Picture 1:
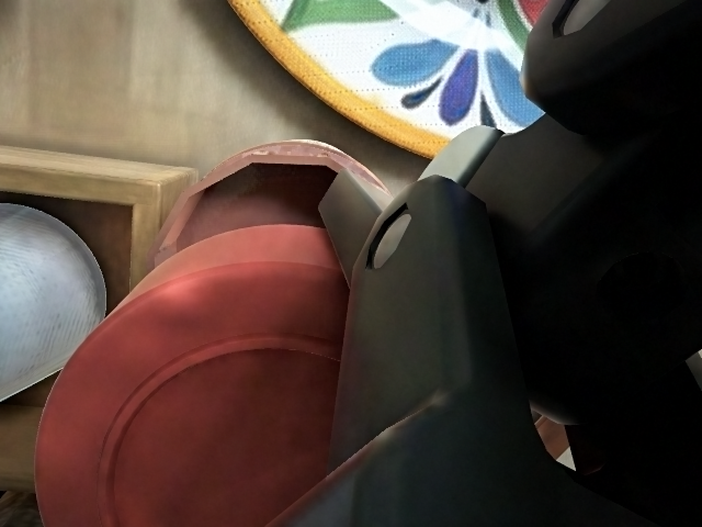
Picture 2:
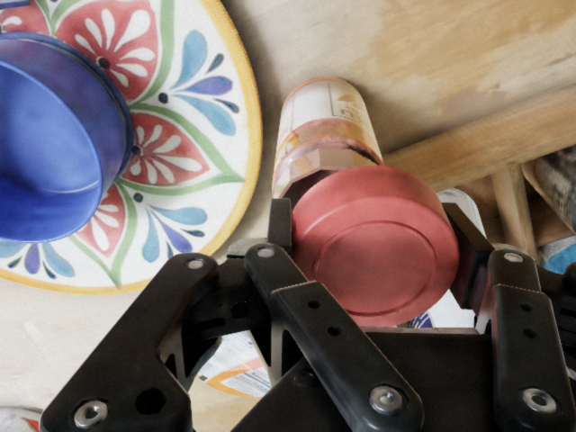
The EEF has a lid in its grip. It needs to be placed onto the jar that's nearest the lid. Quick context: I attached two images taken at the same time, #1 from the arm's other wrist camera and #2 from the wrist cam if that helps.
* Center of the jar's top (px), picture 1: [287, 295]
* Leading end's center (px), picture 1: [288, 411]
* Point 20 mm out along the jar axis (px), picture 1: [280, 335]
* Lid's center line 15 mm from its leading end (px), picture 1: [280, 473]
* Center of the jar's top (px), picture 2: [332, 220]
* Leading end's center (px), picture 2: [365, 235]
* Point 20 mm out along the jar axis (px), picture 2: [336, 250]
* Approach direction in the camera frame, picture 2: [0.02, -0.54, 0.84]
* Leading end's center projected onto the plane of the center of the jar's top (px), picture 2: [358, 206]
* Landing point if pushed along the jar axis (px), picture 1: [293, 358]
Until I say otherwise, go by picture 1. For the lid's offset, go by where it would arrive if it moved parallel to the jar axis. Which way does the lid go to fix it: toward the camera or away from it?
Toward the camera, 11.7 mm.
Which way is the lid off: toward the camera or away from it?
Away from the camera, 11.7 mm.
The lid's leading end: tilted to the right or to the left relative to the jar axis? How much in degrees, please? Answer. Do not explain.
1° right
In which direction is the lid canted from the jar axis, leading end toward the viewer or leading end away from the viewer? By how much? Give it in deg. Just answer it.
1° toward
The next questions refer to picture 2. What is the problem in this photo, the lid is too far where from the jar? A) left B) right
B
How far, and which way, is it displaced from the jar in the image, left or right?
11.0 mm right
